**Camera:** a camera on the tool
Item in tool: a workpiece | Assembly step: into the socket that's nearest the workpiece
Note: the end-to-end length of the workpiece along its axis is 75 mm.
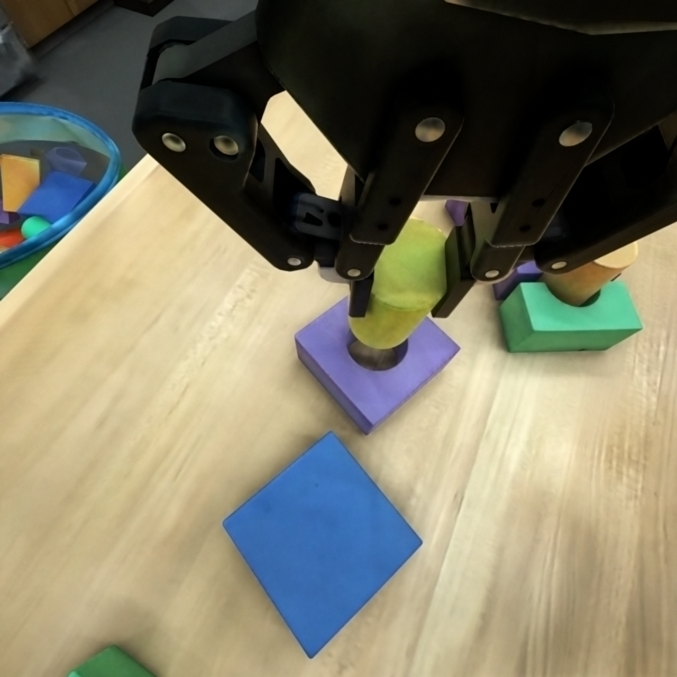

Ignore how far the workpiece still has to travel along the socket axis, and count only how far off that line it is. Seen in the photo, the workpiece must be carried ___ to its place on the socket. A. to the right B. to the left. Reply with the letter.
A
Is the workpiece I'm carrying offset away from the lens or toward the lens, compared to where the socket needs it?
It's offset away from the lens.
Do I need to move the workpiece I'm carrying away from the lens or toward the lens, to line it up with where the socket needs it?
I need to move it toward the lens.
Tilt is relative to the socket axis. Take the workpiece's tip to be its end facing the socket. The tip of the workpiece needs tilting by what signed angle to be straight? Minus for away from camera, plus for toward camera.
+11°
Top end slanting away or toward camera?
toward
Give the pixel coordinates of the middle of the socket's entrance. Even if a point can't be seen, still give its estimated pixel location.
(377, 341)
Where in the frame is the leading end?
(381, 316)
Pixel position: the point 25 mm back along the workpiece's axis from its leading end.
(387, 303)
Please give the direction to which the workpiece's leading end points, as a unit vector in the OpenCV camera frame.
[-0.02, 0.22, 0.98]
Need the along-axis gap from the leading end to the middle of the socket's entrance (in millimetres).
25
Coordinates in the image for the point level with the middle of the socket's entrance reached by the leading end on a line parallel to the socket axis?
(376, 335)
